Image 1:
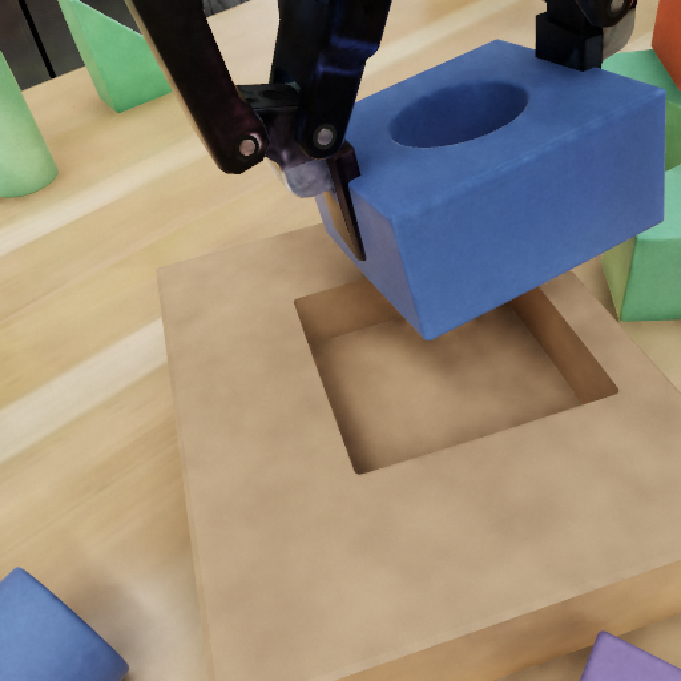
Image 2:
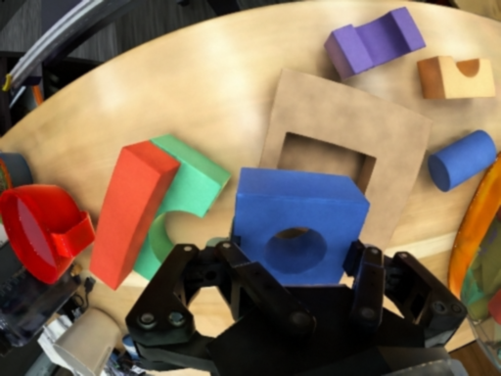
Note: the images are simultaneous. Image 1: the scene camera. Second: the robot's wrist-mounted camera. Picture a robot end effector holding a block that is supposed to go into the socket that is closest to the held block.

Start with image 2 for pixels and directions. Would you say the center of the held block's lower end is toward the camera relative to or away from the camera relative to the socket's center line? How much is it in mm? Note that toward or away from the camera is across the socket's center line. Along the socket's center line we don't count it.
away, 6.9 mm
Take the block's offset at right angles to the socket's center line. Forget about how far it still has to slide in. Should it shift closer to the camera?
Yes
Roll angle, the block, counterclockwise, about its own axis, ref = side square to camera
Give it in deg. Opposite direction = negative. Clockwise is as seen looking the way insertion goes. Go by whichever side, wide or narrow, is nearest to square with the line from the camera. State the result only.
-18.5
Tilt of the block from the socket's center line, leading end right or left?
left
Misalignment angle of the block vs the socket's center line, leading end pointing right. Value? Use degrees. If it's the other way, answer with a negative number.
-3.0
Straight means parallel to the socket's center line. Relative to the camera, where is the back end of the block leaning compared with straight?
Away from the camera
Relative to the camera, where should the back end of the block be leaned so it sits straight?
Toward the camera
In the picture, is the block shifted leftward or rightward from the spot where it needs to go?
It's shifted leftward.
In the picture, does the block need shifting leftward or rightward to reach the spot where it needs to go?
It needs shifting rightward.
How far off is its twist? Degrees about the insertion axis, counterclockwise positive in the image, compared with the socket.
+7.7
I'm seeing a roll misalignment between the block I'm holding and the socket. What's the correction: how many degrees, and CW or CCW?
7.7° CW
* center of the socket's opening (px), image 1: (439, 340)
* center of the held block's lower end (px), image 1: (476, 228)
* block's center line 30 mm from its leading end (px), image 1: (459, 138)
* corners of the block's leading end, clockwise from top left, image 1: (325, 233), (511, 143), (668, 221), (427, 345)
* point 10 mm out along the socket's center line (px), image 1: (438, 316)
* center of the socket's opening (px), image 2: (319, 190)
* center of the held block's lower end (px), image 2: (289, 218)
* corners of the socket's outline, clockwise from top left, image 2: (285, 130), (377, 157), (346, 240), (262, 221)
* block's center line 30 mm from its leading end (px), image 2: (294, 245)
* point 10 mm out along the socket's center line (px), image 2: (321, 194)
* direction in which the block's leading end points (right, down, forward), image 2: [0.02, -0.45, 0.89]
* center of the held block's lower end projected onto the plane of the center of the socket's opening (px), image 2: (288, 206)
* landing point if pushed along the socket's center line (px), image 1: (475, 283)
